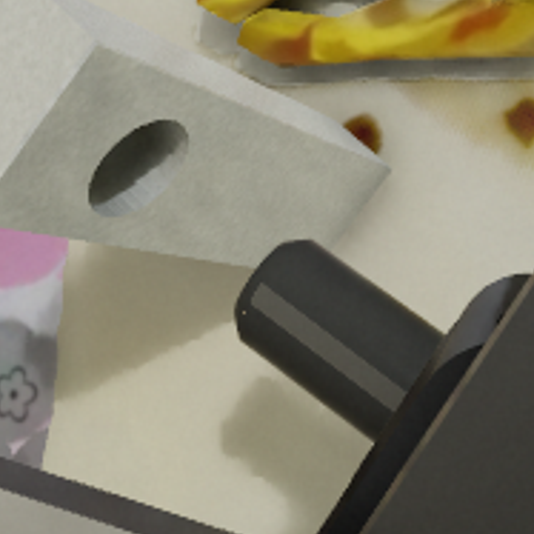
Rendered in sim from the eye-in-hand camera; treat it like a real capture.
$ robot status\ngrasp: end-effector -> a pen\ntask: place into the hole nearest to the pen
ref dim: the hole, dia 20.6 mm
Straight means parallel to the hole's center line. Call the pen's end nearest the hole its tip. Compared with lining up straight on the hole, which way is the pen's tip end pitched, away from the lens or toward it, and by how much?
Toward the lens, 11°
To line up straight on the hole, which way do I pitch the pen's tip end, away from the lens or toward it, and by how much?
Away from the lens, 11°
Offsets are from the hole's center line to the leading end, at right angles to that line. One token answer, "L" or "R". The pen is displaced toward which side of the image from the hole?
R
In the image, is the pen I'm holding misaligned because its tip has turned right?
No
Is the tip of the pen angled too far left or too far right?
Too far left
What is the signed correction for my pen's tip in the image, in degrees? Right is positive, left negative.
8°
